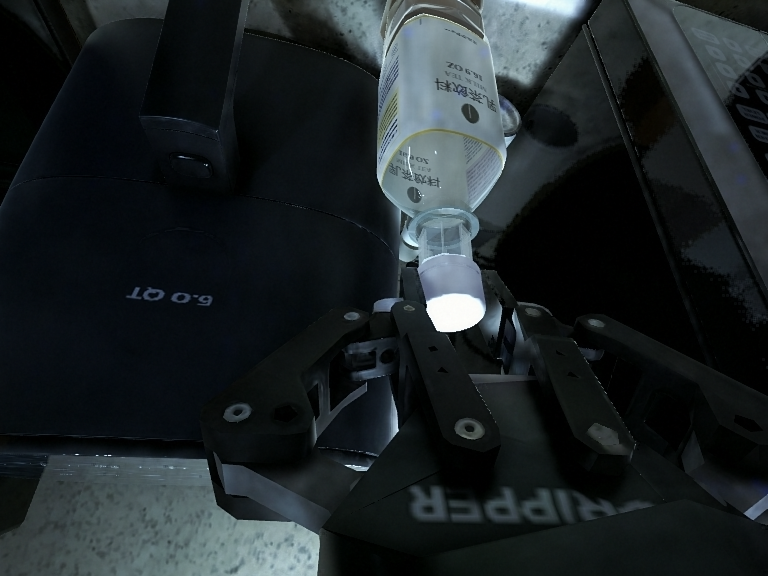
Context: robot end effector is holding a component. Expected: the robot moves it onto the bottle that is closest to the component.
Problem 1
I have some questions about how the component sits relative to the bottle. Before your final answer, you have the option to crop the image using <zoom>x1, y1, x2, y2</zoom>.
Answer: <zoom>370, 210, 500, 340</zoom>
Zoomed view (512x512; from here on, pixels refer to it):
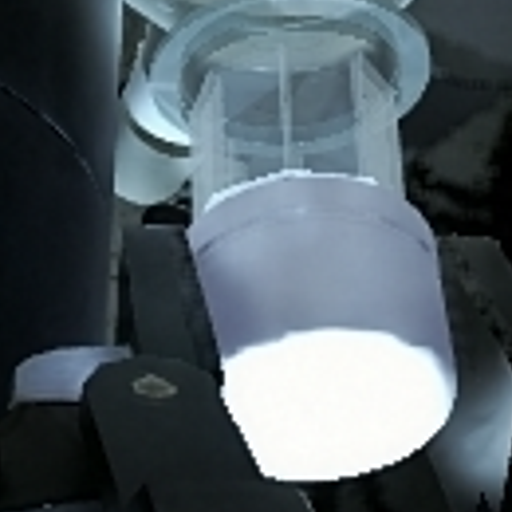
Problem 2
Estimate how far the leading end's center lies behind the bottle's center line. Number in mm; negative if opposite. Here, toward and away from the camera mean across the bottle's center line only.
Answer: 0
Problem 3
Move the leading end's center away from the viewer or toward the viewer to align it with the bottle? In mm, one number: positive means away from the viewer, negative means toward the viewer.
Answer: 0
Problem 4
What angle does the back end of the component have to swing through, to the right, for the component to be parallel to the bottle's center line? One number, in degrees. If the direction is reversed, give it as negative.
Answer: -2.6
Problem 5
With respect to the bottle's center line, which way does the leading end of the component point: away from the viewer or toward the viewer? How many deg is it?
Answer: away, 11.7°
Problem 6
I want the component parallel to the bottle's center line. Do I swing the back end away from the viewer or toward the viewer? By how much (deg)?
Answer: away, 11.7°
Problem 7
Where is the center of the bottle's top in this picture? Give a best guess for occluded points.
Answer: (297, 225)
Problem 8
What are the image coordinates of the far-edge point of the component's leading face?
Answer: (308, 344)
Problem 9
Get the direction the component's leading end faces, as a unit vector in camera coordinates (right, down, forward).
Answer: [0.01, -0.78, 0.63]
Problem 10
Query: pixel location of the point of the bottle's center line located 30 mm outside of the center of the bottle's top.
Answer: (313, 474)
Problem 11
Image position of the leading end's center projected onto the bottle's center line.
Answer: (300, 267)
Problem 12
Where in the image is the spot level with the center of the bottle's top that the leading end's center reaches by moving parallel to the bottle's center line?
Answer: (299, 223)
